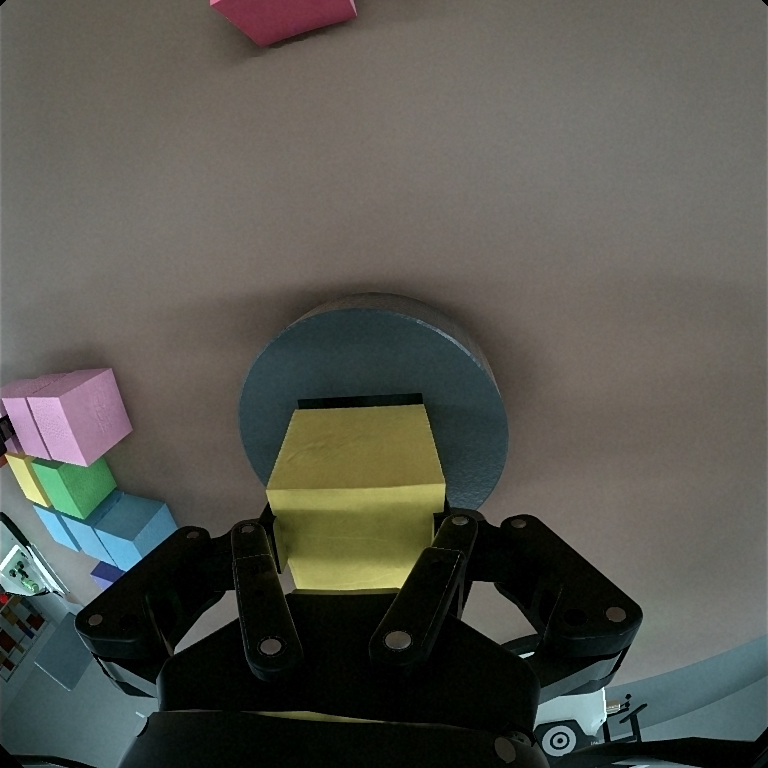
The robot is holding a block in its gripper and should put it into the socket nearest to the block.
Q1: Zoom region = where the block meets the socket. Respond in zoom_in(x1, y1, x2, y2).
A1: zoom_in(240, 330, 490, 580)
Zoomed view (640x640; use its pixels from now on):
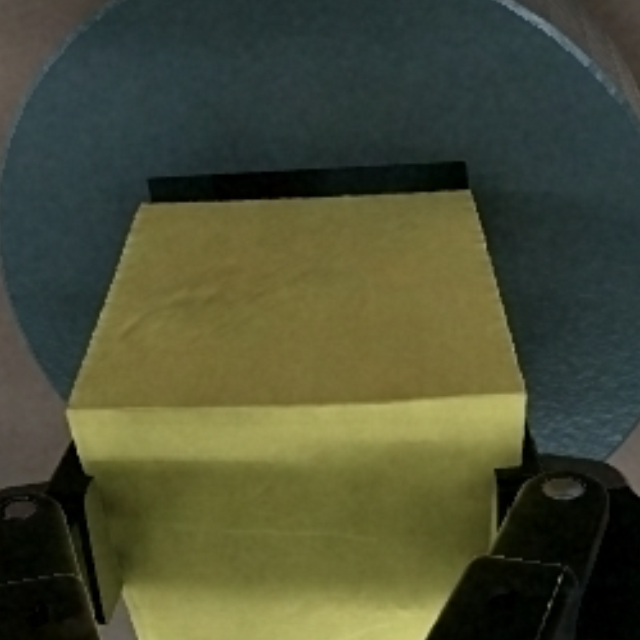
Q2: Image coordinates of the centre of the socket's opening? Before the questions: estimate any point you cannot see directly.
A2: [321, 305]
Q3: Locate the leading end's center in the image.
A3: [314, 328]
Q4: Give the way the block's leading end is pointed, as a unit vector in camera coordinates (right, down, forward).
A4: [-0.03, -0.42, 0.91]
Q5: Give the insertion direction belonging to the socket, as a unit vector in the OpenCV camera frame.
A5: [0.13, -0.40, 0.91]
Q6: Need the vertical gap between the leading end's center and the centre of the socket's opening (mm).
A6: 8.3 mm
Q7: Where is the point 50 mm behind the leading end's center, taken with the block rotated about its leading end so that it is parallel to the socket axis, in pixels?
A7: [256, 506]
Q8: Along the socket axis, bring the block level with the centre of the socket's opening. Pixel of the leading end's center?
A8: [321, 305]
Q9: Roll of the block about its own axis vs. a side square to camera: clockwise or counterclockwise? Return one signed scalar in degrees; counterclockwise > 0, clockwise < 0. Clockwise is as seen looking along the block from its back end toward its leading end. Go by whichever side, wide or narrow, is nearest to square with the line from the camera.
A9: 6
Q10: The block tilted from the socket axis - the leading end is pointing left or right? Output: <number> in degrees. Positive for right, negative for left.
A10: -9
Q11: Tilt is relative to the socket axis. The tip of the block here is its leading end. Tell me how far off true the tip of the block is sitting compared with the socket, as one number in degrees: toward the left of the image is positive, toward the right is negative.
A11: 9°
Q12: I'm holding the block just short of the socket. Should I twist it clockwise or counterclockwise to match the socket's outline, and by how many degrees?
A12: Counterclockwise, 5 degrees.
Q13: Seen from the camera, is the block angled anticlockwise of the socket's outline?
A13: No
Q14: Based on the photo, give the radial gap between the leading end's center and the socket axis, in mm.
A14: 0.1 mm
